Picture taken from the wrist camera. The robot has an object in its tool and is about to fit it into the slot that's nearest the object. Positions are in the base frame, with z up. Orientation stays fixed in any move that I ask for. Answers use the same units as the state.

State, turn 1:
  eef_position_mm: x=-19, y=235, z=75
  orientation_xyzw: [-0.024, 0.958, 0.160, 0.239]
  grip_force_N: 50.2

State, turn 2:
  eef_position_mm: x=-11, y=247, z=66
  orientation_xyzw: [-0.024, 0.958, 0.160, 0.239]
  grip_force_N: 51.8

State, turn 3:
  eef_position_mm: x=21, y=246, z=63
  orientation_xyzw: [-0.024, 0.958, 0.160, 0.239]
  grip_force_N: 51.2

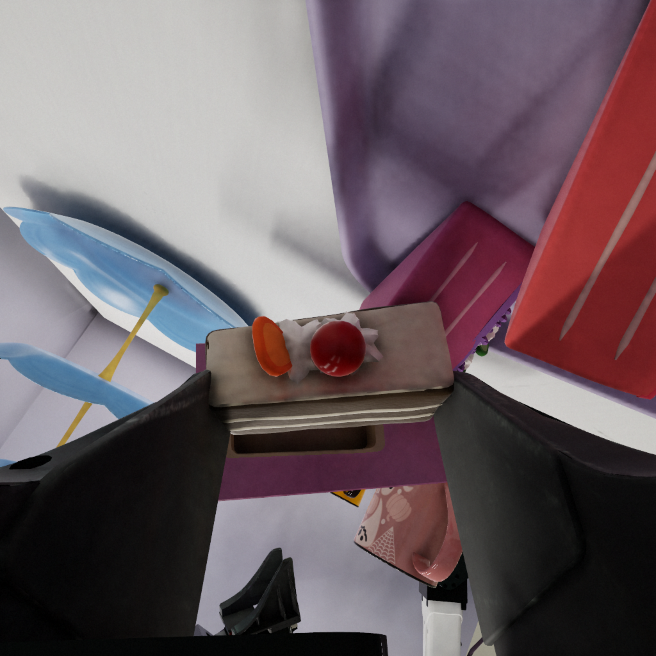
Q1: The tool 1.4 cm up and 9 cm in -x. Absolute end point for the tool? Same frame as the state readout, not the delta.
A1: x=-69, y=246, z=77
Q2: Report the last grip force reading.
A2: 51.2 N
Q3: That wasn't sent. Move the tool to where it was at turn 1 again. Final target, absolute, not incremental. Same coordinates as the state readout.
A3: x=-19, y=235, z=75
